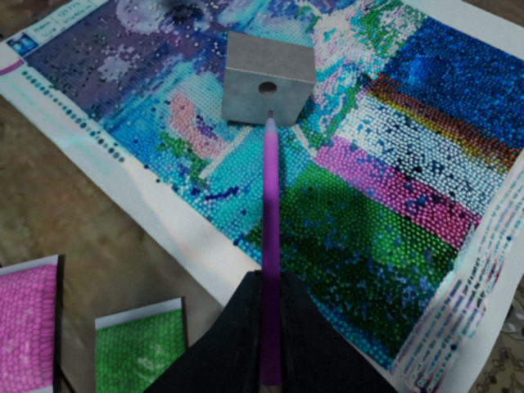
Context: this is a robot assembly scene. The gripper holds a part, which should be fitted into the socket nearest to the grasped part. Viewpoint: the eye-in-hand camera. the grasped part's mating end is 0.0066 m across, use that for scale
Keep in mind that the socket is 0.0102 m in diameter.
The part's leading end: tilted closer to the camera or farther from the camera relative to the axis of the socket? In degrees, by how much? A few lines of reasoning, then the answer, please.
Leading end at (270,111)
50 mm back along its center line: (270,197)
If it were straight, that would be at (270,201)
The difference has a component of 3.7 px closer to the camera
At about 0.72 px/mm, that's 3.7 / 0.72 = 5.1 mm
Its rear end leans asin(5.1 / 50) = 6° that way, so its leading end points farther from the camera
Final answer: Farther, 6°

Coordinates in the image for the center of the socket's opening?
(267,88)

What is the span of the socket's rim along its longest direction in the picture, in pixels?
19 px

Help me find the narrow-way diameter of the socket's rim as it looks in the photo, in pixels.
14 px

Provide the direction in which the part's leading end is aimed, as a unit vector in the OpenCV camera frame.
[0.02, -0.90, 0.43]

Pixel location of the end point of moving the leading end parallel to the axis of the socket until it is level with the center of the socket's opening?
(270,88)

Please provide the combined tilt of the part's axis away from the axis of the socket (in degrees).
6°
